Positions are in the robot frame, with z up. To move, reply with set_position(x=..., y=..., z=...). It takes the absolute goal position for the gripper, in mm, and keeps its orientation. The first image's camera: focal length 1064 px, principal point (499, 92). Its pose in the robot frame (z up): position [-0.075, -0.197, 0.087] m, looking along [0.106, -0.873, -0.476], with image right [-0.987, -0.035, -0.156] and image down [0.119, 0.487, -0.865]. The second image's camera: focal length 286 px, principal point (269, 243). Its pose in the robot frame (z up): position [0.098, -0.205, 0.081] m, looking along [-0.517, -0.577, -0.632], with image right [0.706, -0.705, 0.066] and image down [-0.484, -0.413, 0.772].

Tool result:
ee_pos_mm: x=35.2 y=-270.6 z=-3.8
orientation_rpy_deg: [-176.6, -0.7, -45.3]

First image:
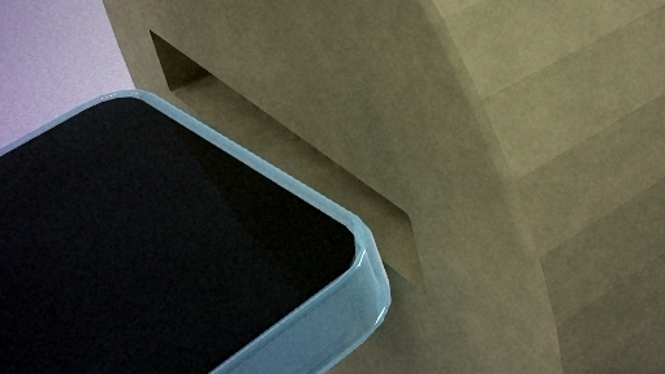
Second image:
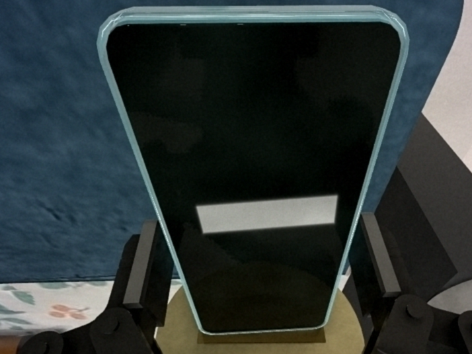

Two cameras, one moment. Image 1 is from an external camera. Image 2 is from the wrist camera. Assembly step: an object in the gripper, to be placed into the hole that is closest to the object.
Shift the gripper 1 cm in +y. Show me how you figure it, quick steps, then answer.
Now at x=35.2 y=-270.6 z=-3.8
Move by x=0.0 y=10.0 z=0.0
x: 35.2 + 0.0 = 35.2
y: -270.6 + 10.0 = -260.6
z: -3.8 + 0.0 = -3.8
Answer: set_position(x=35.2, y=-260.6, z=-3.8)
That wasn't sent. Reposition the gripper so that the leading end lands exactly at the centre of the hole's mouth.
set_position(x=32.4, y=-271.9, z=0.3)
